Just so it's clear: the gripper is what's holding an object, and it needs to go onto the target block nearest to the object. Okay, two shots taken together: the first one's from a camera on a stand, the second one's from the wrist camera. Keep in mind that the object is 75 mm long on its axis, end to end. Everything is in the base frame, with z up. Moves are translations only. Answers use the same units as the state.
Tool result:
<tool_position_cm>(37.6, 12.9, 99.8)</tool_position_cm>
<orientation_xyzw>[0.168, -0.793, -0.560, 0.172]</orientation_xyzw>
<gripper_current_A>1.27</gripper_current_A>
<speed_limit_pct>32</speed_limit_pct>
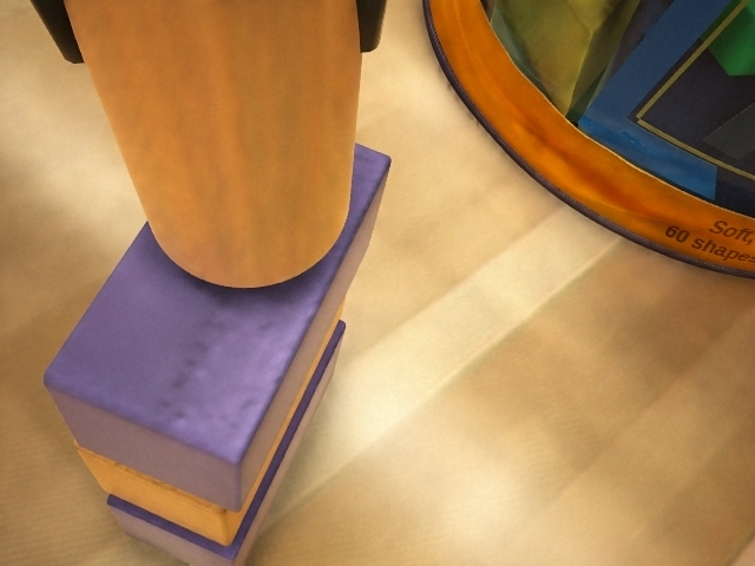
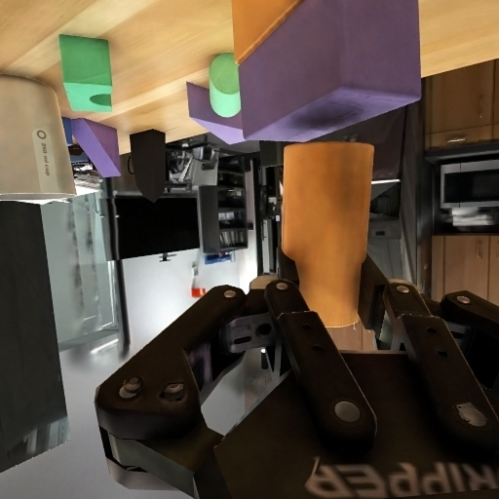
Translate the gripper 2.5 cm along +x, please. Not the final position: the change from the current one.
(2.5, 0.0, 0.0)
